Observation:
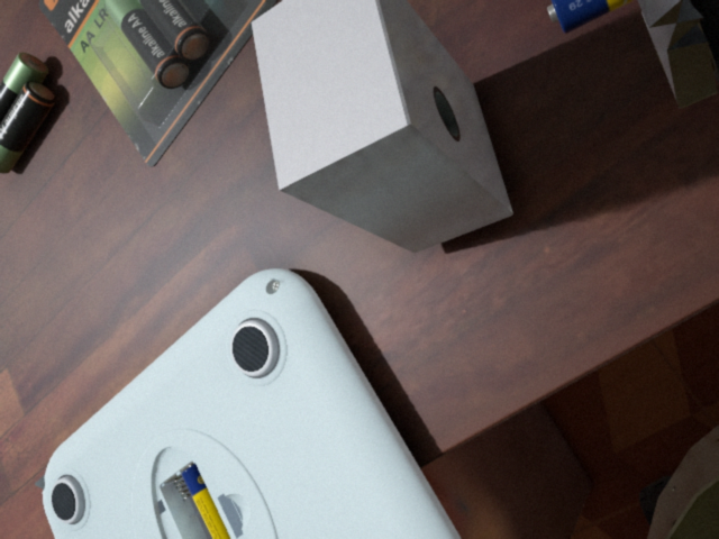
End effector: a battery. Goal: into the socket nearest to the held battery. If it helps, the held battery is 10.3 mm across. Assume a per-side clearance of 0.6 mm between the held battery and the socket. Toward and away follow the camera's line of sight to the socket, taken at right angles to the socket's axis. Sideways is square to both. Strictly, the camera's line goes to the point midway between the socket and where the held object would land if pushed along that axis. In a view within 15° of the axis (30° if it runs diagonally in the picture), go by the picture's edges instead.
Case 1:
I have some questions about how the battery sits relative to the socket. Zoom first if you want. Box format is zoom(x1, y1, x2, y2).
zoom(370, 0, 630, 260)
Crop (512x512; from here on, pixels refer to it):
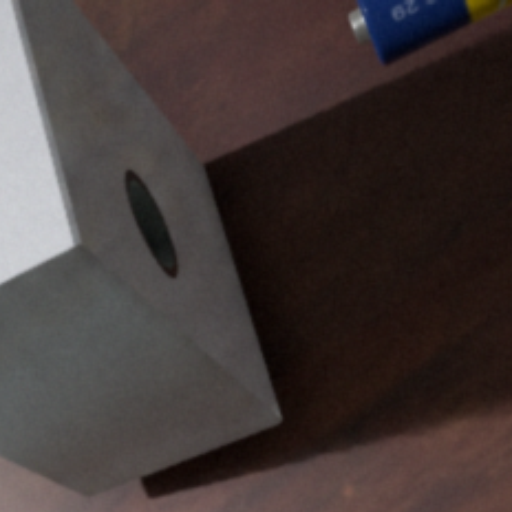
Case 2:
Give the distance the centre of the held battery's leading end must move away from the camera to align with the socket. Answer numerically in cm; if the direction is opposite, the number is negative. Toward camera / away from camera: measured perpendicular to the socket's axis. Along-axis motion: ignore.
-0.52
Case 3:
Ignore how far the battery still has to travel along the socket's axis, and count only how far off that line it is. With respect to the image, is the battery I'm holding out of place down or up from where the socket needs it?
up
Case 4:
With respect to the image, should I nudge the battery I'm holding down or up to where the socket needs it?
down
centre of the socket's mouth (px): [152, 224]
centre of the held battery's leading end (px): [353, 30]
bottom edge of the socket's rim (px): [171, 267]
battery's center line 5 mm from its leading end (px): [397, 7]
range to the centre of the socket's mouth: 14.5 cm
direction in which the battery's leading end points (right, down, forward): [-0.84, 0.32, 0.43]
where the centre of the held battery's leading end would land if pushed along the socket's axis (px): [129, 150]
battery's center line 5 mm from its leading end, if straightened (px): [397, 7]
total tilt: 1°
